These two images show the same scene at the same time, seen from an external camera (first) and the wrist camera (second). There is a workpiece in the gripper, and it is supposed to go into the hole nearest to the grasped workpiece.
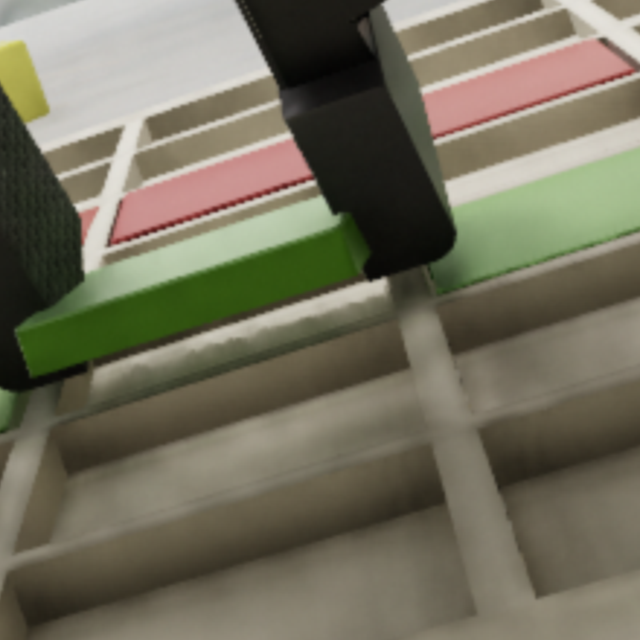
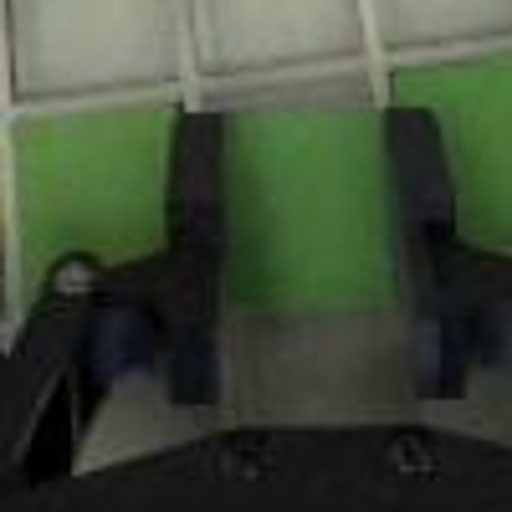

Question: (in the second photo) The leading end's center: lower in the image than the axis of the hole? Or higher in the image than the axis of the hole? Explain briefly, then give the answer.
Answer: Leading end at [305, 204], hole at [298, 179]
Gap along the axis ≈ 2.6 mm
Pushed straight in, it lands at [304, 201]
Its miss has a component of 21.8 px toward the bottom of the picture
Scale that way ≈ 7.29 px/mm
Offset = 21.8 / 7.29 = 3.0 mm
Answer: Lower
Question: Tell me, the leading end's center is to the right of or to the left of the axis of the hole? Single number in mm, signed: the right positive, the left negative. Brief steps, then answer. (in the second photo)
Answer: Leading end at [305, 204], hole at [298, 179]
Gap along the axis ≈ 2.6 mm
Pushed straight in, it lands at [304, 201]
Its miss has a component of 5.6 px to the right
Scale that way ≈ 6.57 px/mm
Offset = 5.6 / 6.57 = 0.9 mm
Answer: +0.9
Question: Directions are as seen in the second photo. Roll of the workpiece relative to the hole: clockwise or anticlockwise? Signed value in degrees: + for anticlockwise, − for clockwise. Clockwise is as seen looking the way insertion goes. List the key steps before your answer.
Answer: Across its leading end, its midline runs from [219, 206] to [391, 203]
Matched to the hole, that would run from [219, 217] to [390, 192]
So it's rolled about 7° clockwise
Answer: -7
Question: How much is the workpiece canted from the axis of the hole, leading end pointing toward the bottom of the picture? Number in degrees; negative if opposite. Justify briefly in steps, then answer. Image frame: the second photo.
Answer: Leading end at [305, 204]
10 mm back along its center line: [307, 212]
If it were straight, that would be at [309, 220]
The difference has a component of 7.5 px toward the top of the picture
At about 7.92 px/mm, that's 7.5 / 7.92 = 0.9 mm
Its tail end leans asin(0.9 / 10) = 5° that way, so its leading end points toward the bottom of the picture
Answer: +5
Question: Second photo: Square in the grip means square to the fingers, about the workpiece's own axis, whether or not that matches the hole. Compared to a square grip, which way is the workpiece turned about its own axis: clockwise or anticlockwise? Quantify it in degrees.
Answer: 0°
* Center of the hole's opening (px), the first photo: [223, 320]
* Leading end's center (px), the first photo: [217, 296]
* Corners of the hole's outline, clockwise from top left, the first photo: [79, 329], [376, 232], [396, 309], [51, 418]
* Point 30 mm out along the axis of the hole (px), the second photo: [310, 224]
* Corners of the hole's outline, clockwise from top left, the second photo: [200, 97], [370, 73], [400, 264], [222, 290]
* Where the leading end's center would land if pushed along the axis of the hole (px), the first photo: [228, 328]
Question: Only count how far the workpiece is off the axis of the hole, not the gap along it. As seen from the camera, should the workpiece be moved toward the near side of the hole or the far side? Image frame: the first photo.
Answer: far
